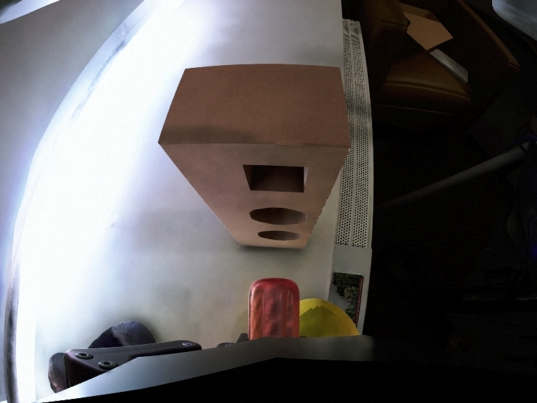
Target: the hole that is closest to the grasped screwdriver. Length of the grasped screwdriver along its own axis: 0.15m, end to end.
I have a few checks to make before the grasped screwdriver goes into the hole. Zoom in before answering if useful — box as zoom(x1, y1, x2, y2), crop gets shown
zoom(150, 170, 360, 380)
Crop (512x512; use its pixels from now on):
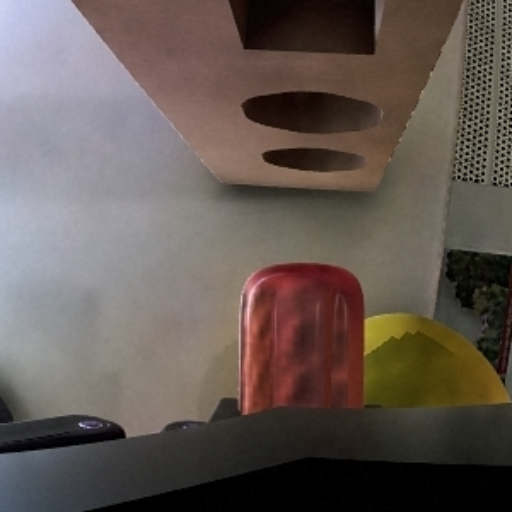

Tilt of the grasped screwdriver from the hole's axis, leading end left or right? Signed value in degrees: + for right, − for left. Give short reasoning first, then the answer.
Leading end at (303, 263)
30 mm back along its center line: (302, 389)
If it were straight, that would be at (294, 389)
The difference has a component of 7.8 px right
At about 4.37 px/mm, that's 7.8 / 4.37 = 1.8 mm
Its rear end leans asin(1.8 / 30) = 3° that way, so its leading end points left
Final answer: -3

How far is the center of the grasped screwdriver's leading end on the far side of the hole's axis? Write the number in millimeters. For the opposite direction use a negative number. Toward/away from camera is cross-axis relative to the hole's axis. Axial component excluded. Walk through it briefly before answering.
Leading end at (303, 263), hole at (312, 114)
Gap along the axis ≈ 34.4 mm
Pushed straight in, it lands at (312, 122)
Its miss has a component of 7.1 px away from the camera
Scale that way ≈ 1.17 px/mm
Offset = 7.1 / 1.17 = 6.1 mm
Final answer: +6.1
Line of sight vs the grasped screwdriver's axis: 87 degrees
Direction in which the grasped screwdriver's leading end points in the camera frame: [0.01, -0.94, 0.35]
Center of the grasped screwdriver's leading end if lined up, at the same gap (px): (302, 261)
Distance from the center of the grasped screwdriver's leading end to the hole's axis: 6.1 mm
